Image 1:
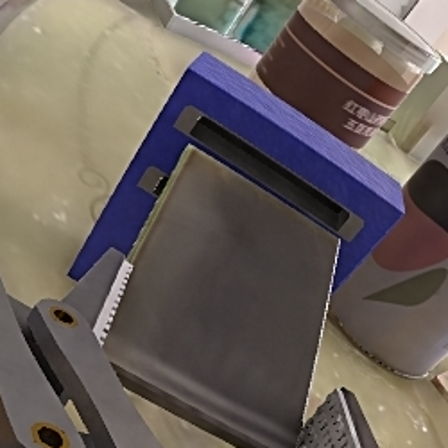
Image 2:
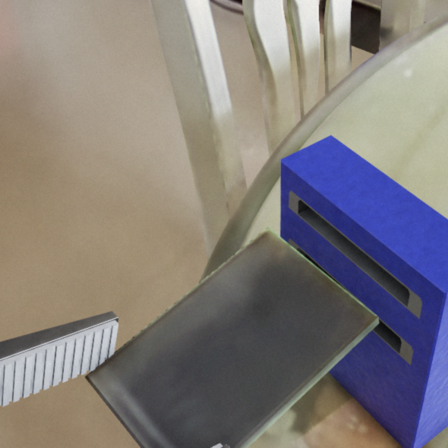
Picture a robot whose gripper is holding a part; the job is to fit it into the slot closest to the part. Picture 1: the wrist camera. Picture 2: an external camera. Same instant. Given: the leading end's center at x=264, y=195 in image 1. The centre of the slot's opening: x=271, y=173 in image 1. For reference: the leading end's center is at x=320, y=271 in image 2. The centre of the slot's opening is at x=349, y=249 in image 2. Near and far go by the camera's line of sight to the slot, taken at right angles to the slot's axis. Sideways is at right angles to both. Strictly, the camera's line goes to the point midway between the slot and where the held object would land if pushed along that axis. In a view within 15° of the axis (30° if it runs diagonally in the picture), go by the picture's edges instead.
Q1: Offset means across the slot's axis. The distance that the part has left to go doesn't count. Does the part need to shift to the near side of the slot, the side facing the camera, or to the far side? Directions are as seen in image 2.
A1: near
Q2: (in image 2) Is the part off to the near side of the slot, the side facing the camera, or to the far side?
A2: far
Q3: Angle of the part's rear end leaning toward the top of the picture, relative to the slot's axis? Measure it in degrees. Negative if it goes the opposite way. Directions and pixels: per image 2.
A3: -10
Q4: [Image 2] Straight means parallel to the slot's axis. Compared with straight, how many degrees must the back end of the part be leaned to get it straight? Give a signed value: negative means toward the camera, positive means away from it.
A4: -9°
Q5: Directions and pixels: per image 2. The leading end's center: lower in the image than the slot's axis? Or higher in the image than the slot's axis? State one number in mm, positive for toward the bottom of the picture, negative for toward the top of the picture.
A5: 1.7
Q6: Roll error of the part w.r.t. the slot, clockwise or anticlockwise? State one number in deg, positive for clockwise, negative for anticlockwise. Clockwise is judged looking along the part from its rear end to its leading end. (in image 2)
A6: 1
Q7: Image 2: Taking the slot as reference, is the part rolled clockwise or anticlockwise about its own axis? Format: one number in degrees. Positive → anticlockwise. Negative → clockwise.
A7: -1
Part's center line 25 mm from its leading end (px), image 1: x=250, y=236
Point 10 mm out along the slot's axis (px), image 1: x=268, y=183
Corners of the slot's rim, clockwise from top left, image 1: x=201, y=114, x=351, y=214, x=337, y=231, x=188, y=133
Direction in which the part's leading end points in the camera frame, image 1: [0.27, -0.73, 0.63]
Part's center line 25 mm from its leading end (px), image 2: x=278, y=308
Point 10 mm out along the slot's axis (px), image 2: x=333, y=259
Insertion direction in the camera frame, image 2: [0.78, -0.39, 0.48]
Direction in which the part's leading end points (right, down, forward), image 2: [0.73, -0.58, 0.36]
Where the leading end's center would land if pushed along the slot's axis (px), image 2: x=350, y=253
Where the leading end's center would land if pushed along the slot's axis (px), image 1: x=269, y=178
